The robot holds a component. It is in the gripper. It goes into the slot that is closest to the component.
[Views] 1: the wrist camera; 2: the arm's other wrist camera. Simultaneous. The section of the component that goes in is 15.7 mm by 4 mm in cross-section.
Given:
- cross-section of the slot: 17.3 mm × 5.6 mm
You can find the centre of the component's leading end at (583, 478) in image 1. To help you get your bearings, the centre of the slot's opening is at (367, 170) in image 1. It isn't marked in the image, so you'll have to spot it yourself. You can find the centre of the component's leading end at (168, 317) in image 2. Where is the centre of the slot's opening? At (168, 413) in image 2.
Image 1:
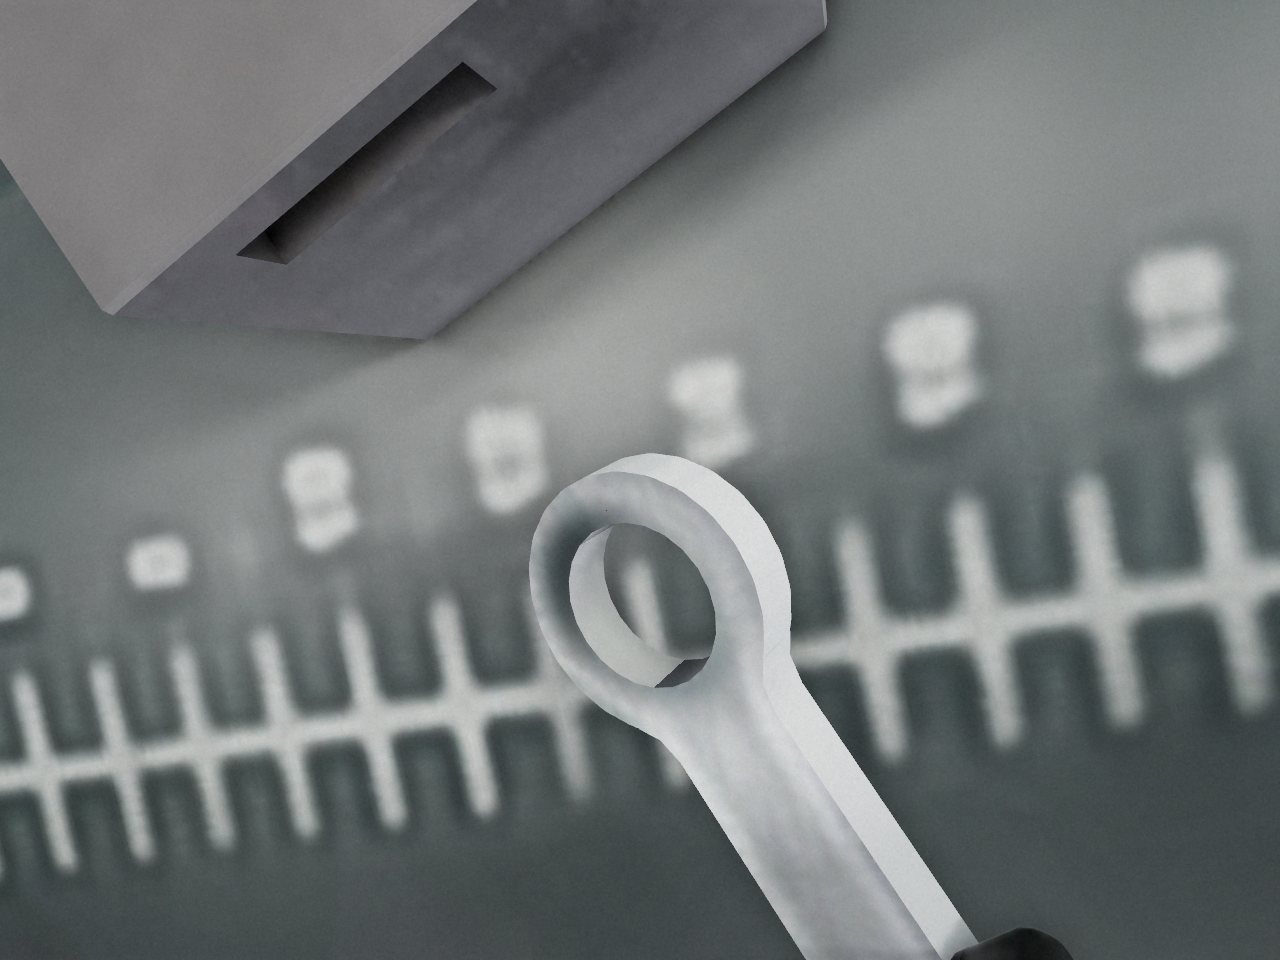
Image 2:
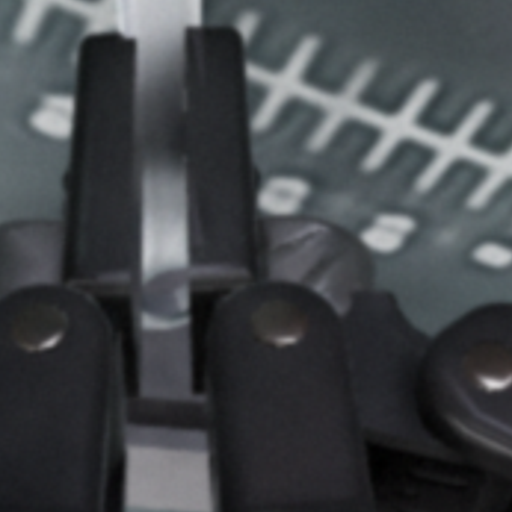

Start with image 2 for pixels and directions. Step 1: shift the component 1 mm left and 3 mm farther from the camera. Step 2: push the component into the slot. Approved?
Not yet. That move goes the wrong way. Roll the component 21° clockwise, as seen from its rear end. Shift the component 1 mm left and 3 mm closer to the camera. Then slide it straight in.

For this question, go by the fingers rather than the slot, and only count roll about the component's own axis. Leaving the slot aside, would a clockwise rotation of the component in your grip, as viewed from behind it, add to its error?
No
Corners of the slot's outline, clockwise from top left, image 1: (235, 255), (462, 61), (497, 88), (286, 264)
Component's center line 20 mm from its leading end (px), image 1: (767, 759)
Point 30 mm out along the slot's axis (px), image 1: (657, 595)
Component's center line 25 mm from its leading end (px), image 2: (164, 203)
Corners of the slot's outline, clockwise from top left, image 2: (116, 394), (224, 404), (221, 432), (111, 422)
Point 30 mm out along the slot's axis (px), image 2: (160, 295)
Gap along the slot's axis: 22 mm
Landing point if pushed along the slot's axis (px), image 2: (173, 400)
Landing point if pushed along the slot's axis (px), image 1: (381, 184)
